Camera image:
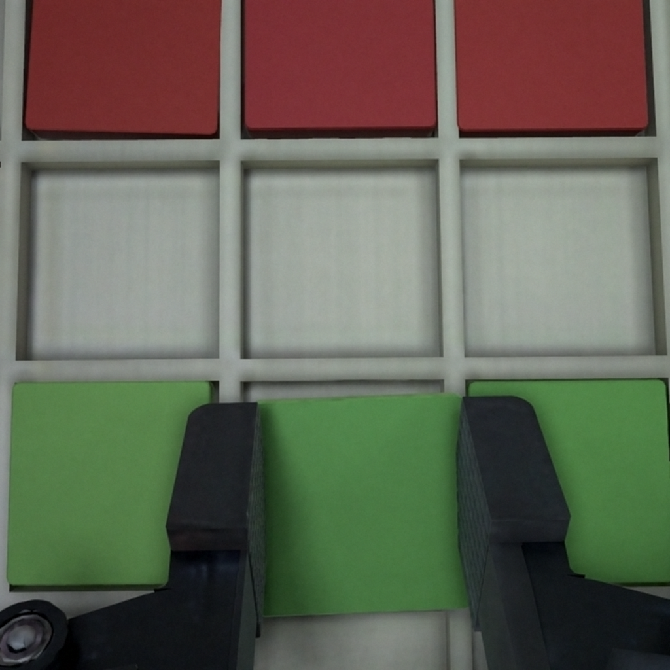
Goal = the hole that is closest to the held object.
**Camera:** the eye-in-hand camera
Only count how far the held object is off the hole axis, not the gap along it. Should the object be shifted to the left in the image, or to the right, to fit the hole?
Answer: It should be shifted to the left.
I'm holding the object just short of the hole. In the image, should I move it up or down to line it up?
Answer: up
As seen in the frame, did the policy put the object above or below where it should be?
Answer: Below
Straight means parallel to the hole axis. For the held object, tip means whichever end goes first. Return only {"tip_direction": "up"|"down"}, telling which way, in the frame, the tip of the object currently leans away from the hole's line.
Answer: {"tip_direction": "up"}
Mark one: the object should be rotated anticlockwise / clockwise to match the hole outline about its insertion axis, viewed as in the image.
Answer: clockwise
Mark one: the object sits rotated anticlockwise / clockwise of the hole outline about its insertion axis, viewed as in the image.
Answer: anticlockwise
